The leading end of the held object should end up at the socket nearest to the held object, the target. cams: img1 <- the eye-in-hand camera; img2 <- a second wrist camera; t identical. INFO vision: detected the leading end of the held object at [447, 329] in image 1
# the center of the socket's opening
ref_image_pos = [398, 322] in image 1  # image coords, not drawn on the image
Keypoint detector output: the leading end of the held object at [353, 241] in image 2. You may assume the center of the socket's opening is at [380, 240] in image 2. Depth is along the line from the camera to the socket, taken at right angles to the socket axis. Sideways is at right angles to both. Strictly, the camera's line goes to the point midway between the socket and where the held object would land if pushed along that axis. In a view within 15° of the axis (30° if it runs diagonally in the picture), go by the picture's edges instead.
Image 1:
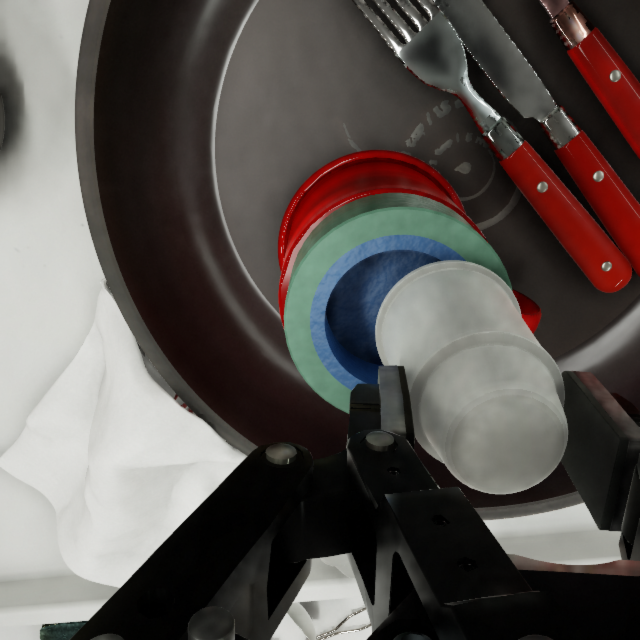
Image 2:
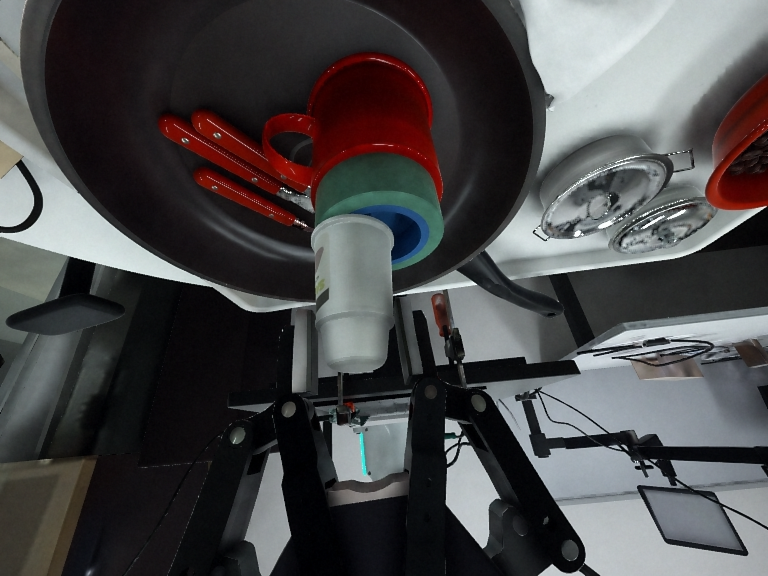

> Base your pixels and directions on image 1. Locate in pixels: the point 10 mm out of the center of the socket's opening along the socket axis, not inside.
[402, 333]
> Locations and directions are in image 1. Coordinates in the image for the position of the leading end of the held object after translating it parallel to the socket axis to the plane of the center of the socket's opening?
[446, 328]
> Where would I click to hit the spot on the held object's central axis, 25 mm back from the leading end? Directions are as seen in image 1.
[463, 361]
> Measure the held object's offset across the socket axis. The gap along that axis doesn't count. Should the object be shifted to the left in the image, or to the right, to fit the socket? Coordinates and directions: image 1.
It should be shifted to the left.
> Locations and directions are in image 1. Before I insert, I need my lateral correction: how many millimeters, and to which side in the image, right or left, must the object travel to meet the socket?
13.6 mm, left
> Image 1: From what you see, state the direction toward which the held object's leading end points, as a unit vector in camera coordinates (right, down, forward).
[0.00, -0.35, 0.94]
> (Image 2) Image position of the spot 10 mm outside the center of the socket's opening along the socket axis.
[381, 254]
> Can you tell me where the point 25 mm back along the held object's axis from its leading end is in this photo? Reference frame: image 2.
[354, 279]
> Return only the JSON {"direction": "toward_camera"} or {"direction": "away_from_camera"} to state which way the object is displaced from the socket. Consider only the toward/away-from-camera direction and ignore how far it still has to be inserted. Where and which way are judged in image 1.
{"direction": "away_from_camera"}
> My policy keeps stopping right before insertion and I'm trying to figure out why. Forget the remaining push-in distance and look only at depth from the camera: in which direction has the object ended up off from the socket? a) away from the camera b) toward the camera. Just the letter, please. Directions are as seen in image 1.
a
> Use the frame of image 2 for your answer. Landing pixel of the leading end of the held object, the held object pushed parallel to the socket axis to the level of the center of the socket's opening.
[353, 239]
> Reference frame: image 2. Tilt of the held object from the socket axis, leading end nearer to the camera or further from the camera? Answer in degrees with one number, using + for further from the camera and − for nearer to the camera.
0
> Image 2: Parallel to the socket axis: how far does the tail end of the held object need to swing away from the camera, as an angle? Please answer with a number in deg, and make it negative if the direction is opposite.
0
